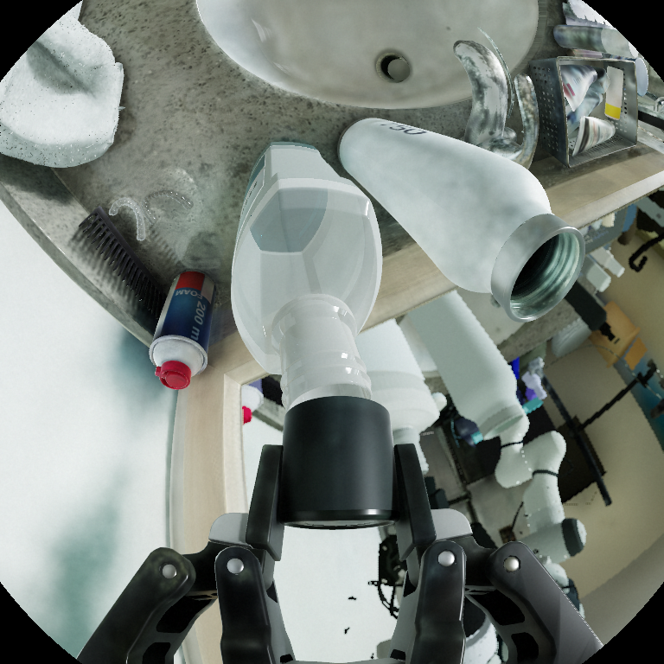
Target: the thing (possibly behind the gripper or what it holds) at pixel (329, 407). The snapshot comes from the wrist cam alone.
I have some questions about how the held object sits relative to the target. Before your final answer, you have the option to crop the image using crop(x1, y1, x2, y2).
crop(190, 280, 460, 550)
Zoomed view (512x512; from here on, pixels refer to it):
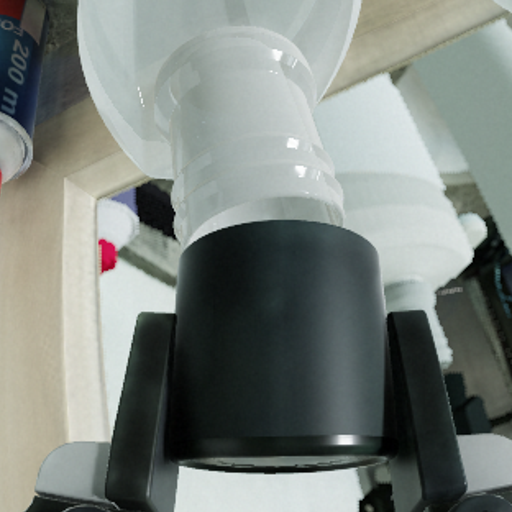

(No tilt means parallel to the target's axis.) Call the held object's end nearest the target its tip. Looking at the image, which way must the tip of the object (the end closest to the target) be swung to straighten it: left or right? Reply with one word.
left

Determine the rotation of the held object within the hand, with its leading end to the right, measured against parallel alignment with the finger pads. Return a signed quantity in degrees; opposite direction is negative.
0

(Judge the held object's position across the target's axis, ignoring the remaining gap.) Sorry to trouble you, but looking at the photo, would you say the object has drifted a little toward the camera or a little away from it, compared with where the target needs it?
away
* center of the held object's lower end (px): [278, 268]
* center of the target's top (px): [265, 241]
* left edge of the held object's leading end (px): [181, 272]
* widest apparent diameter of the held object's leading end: 200 px
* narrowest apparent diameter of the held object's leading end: 87 px
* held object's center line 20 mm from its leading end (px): [280, 360]
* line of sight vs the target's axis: 62°
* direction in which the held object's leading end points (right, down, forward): [-0.01, -0.72, 0.69]
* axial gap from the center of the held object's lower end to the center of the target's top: 4.8 mm
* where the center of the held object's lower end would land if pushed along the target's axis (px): [274, 248]
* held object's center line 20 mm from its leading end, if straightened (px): [301, 358]
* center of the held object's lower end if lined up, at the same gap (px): [270, 262]
